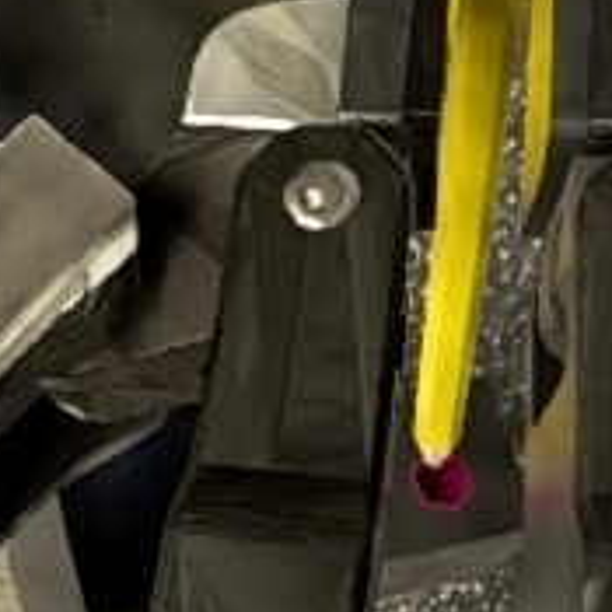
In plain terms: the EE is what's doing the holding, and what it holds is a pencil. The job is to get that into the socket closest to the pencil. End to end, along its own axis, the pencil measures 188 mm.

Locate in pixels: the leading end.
(432,471)
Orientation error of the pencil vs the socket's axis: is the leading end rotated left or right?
right
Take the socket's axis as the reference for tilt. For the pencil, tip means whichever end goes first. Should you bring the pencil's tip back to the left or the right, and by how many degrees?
The left, 12°
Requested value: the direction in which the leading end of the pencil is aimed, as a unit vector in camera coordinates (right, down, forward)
[-0.02, 0.68, 0.73]
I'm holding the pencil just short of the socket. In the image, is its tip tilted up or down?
Down
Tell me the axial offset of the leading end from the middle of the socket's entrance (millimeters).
3 mm
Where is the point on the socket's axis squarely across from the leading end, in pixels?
(446,474)
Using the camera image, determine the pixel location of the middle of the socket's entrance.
(442,480)
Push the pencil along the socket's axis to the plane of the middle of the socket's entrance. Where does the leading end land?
(428,477)
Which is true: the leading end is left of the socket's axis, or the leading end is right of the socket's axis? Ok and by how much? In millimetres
left, 2 mm
